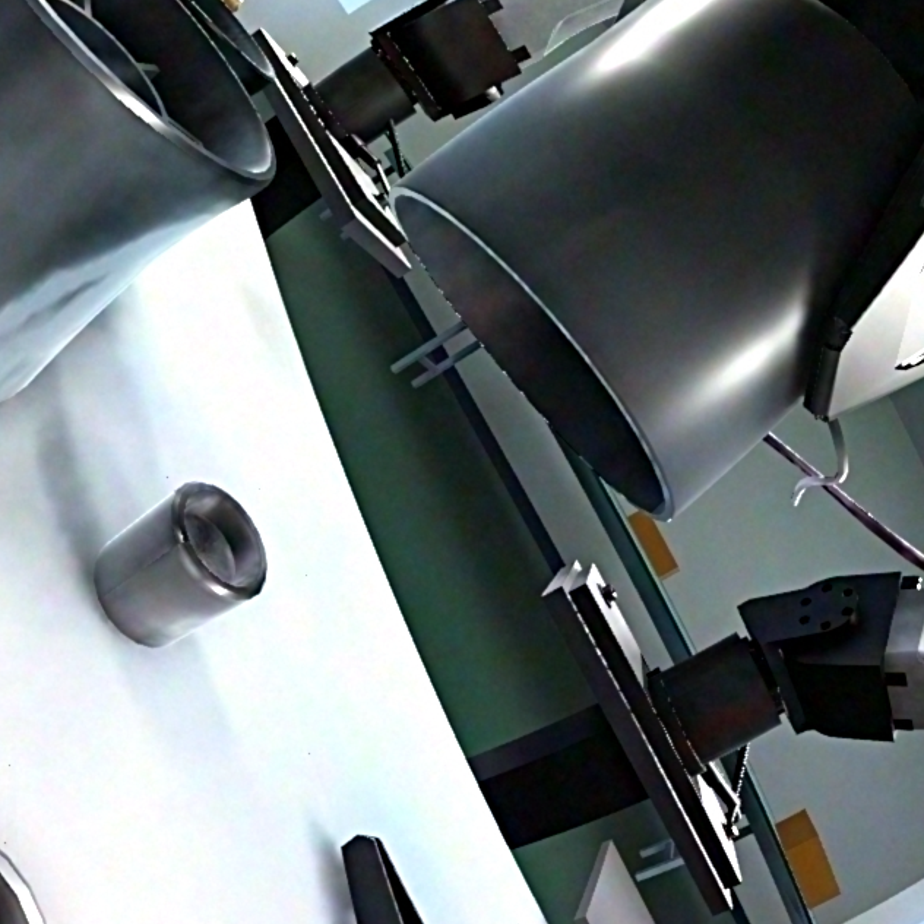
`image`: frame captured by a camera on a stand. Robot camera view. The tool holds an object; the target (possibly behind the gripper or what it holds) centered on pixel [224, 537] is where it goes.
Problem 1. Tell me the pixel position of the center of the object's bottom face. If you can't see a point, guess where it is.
(524, 359)

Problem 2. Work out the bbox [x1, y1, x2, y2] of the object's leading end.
[387, 186, 672, 522]

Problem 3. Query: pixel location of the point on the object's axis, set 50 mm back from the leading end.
(777, 151)

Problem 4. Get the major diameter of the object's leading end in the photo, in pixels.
436 px

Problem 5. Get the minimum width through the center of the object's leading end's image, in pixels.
75 px

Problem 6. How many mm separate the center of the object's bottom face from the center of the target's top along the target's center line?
45 mm

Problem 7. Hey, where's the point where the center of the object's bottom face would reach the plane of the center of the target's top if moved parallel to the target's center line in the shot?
(252, 529)

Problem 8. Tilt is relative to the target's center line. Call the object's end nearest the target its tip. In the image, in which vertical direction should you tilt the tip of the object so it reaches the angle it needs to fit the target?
Up

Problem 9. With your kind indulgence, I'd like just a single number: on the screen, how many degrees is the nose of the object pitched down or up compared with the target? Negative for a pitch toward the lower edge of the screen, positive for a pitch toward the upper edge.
-8.3°

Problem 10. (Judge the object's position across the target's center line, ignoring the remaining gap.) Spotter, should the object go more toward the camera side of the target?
Yes

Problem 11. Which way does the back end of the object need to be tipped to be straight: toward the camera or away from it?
The back end needs to be tipped toward the camera.

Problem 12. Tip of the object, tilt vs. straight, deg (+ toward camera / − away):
11.2°
